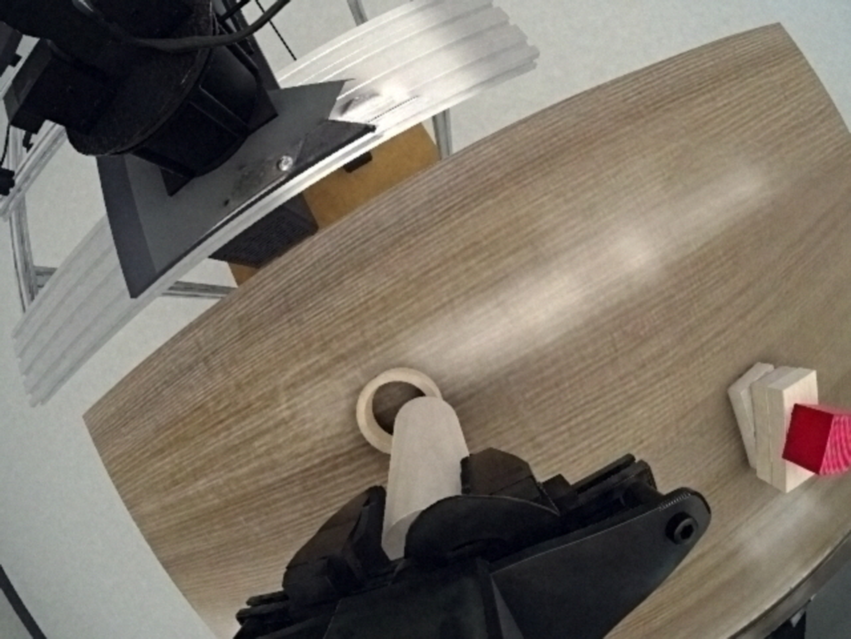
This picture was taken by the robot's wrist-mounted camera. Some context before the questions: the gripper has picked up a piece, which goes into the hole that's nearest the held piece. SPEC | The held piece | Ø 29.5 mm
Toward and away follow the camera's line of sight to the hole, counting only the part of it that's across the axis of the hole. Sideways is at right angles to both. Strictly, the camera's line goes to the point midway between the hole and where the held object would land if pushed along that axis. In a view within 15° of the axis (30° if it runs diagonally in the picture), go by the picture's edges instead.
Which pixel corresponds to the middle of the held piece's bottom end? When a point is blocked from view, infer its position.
(426, 426)

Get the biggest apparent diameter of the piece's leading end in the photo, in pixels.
64

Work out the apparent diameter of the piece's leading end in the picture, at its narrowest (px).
59

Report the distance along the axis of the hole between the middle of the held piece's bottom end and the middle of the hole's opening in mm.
3 mm

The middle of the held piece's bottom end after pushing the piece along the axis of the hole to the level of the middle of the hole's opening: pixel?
(427, 424)

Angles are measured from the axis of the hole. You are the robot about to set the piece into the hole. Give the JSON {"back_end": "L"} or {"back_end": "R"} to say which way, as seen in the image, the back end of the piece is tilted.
{"back_end": "R"}

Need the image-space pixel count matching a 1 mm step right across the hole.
2.1

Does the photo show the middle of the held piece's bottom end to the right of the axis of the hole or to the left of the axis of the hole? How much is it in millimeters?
14 mm right

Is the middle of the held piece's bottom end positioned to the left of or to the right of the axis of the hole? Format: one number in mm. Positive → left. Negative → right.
-14

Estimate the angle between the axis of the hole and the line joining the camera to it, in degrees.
17

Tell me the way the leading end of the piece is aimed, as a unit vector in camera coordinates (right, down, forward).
[-0.03, -0.10, 0.99]

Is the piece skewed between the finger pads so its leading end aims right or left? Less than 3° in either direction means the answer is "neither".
neither

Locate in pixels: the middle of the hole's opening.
(398, 415)
